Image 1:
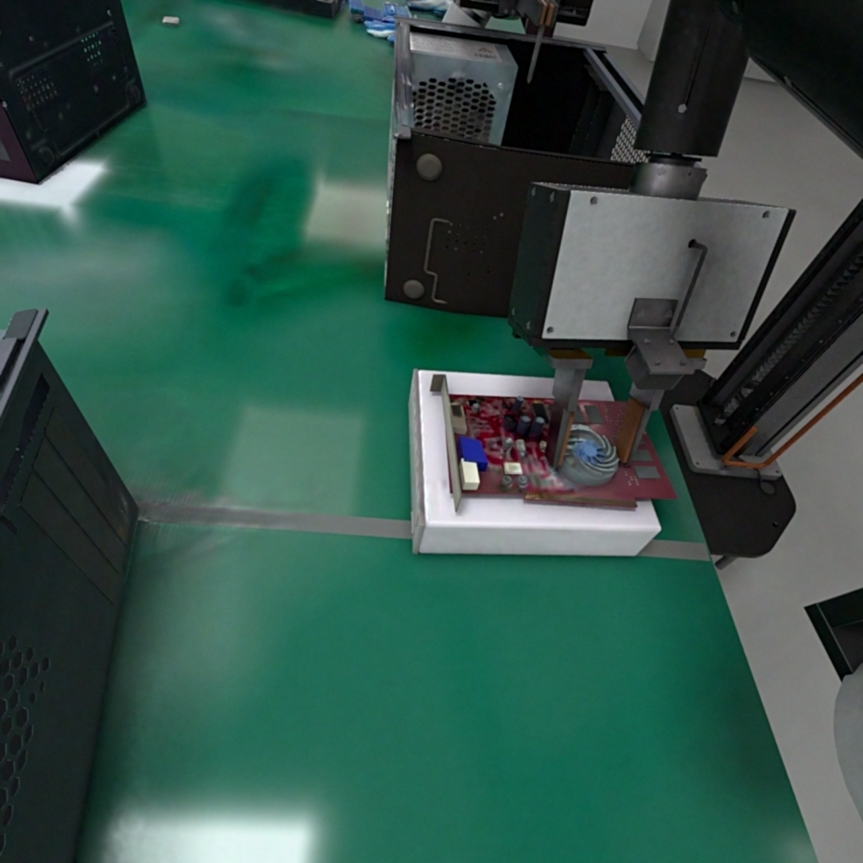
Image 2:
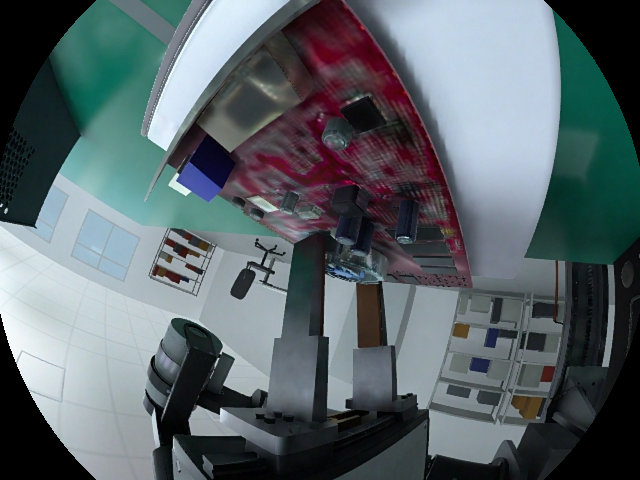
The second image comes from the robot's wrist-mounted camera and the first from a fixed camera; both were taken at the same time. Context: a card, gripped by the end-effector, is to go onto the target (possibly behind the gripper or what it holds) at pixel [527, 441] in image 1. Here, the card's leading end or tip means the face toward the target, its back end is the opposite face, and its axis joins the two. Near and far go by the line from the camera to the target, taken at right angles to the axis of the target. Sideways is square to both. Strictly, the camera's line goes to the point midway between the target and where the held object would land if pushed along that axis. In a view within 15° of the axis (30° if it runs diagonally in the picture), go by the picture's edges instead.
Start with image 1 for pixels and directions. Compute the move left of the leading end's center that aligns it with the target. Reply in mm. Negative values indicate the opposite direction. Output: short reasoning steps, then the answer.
Leading end at (549, 447), target at (527, 441)
Gap along the axis ≈ 6.0 mm
Pushed straight on, it lands at (547, 451)
Its miss has a component of 22.6 px right
Scale that way ≈ 1.33 px/mm
Offset = 22.6 / 1.33 = 17.0 mm
Answer: +17.0
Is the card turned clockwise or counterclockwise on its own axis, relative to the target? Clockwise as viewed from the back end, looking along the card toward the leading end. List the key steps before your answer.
Across its leading end, its midline runs from (437, 445) to (653, 448)
Matched to the target, that would run from (437, 441) to (655, 452)
So it's rolled about 3° counterclockwise
Answer: Counterclockwise
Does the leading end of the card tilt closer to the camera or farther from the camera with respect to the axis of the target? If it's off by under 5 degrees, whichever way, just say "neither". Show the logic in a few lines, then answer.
If it were straight, the card would be seen about 42° from end-on
It's seen about 45° from end-on
Its back end leans 45 - 42 = 3° farther from the camera, so its leading end points closer to the camera
Answer: neither
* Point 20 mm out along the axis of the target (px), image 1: (534, 425)
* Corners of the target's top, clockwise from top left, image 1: (413, 368), (607, 380), (662, 529), (419, 524)
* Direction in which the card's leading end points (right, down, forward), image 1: [-0.14, 0.66, 0.74]
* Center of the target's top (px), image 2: (351, 203)
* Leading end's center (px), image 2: (347, 232)
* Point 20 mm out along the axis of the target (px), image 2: (337, 248)
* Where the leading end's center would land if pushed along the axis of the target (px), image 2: (351, 220)
